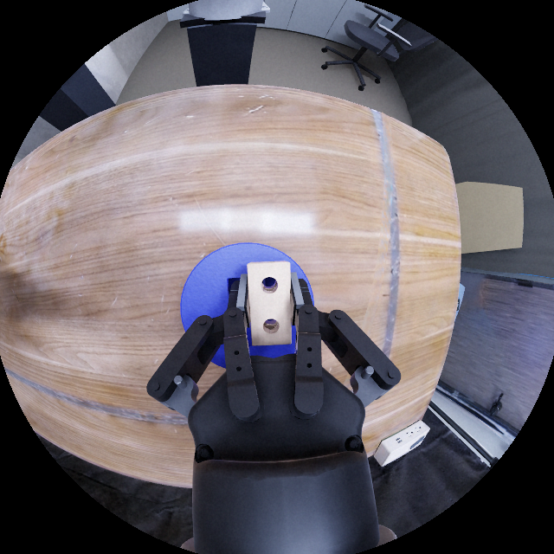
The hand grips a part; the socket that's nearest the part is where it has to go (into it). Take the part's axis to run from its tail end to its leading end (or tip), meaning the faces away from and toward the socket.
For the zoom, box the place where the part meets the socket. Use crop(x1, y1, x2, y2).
crop(170, 230, 340, 400)
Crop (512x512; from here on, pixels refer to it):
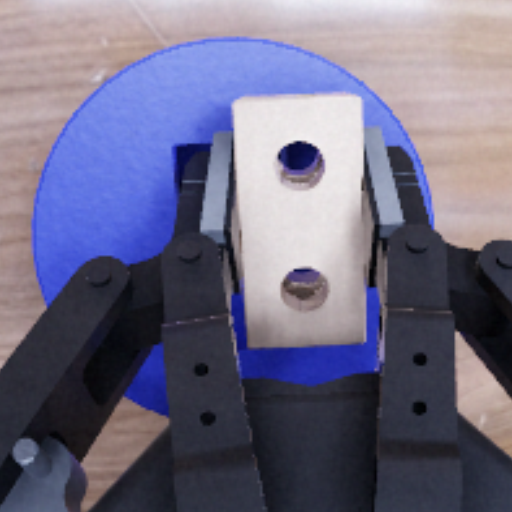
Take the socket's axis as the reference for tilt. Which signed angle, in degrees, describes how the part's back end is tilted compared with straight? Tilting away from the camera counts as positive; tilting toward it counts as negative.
-3°
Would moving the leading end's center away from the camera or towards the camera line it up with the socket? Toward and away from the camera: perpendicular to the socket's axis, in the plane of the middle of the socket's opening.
away
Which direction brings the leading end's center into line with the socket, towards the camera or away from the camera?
away
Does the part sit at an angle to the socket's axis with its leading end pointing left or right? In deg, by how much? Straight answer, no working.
7 deg right
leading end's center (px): (299, 202)
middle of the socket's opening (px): (236, 251)
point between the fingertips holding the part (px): (298, 171)
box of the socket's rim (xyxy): [171, 137, 297, 353]
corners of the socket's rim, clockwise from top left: (171, 145), (286, 137), (297, 344), (192, 353)
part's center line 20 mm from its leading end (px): (300, 219)
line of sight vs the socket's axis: 17 deg
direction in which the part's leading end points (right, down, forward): [-0.06, -0.11, 0.99]
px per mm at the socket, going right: 3.4
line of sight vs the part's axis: 12 deg
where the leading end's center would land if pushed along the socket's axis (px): (297, 200)
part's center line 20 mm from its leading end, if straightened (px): (311, 219)
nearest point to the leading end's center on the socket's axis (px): (237, 254)
